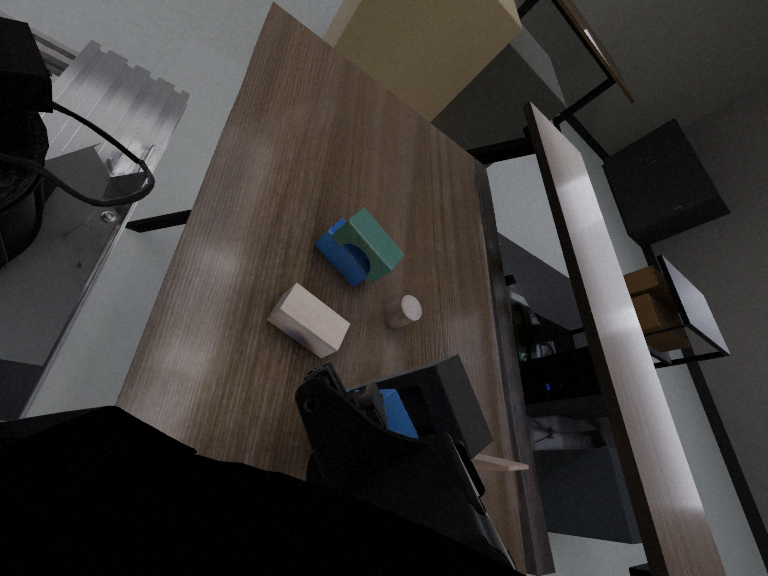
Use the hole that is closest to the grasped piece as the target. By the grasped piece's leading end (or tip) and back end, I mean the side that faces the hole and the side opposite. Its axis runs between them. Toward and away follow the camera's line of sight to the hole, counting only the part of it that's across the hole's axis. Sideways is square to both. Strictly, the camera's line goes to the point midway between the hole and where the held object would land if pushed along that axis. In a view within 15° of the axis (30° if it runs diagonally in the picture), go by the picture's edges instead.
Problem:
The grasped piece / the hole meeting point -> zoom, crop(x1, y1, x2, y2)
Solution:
crop(300, 330, 470, 500)
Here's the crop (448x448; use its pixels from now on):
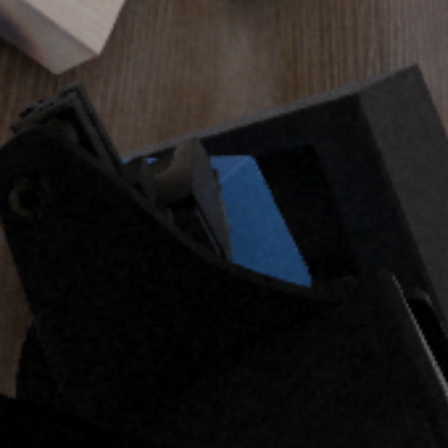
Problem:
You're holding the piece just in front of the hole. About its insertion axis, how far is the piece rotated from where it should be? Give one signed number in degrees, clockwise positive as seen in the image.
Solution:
+7°
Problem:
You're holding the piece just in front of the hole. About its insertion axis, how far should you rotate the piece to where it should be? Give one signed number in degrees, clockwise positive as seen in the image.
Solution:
-7°
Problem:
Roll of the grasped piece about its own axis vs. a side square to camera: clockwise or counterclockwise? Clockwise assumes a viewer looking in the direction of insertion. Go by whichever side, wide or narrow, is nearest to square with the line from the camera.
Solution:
Clockwise
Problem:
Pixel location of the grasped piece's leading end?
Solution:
x=194, y=213
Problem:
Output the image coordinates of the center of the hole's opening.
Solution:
x=245, y=234
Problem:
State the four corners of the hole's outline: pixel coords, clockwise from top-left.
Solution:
x=146, y=185, x=313, y=143, x=371, y=297, x=189, y=310
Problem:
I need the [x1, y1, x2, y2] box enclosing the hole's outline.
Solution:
[146, 143, 371, 310]
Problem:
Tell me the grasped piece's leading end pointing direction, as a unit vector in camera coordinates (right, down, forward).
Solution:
[0.67, -0.36, 0.65]
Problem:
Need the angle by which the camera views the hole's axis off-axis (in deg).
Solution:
53°
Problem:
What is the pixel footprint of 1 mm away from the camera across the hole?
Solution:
2.6
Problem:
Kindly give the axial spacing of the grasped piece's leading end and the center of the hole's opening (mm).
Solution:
11.9 mm
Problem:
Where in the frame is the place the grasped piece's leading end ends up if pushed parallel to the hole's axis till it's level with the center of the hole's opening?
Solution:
x=231, y=194
